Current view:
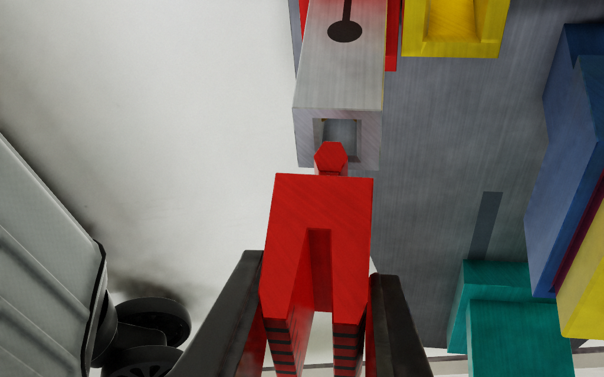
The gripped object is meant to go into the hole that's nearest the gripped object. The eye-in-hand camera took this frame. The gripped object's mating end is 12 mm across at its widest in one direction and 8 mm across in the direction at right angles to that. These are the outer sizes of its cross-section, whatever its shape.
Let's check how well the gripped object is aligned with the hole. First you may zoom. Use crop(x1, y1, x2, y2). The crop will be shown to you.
crop(210, 80, 430, 300)
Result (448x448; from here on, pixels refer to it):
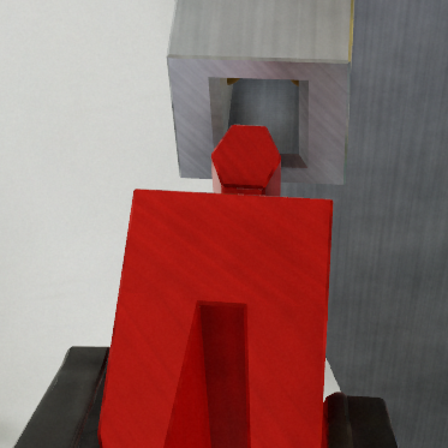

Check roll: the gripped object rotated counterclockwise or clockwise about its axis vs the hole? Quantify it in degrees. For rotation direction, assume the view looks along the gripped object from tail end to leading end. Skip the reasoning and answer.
1° clockwise

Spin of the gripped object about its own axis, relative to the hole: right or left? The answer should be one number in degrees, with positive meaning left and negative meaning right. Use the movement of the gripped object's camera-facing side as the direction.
-1

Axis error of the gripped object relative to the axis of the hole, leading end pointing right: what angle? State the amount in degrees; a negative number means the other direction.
-1

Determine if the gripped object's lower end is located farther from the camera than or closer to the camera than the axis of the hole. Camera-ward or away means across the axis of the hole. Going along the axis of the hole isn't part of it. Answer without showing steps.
farther

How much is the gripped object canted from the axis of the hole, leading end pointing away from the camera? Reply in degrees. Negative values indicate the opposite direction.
-4

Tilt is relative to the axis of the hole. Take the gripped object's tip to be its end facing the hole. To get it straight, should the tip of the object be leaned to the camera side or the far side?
Lean it 4° to the far side.
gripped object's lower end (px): (249,154)
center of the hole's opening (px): (259,124)
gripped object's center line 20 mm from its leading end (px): (236,298)
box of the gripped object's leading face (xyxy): [225, 122, 272, 184]
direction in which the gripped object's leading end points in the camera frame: [0.10, -0.83, 0.55]
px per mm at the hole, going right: 8.4
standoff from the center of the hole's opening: 2.8 mm
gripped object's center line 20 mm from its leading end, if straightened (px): (235,290)
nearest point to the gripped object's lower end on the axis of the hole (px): (257,141)
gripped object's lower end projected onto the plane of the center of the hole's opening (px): (251,136)
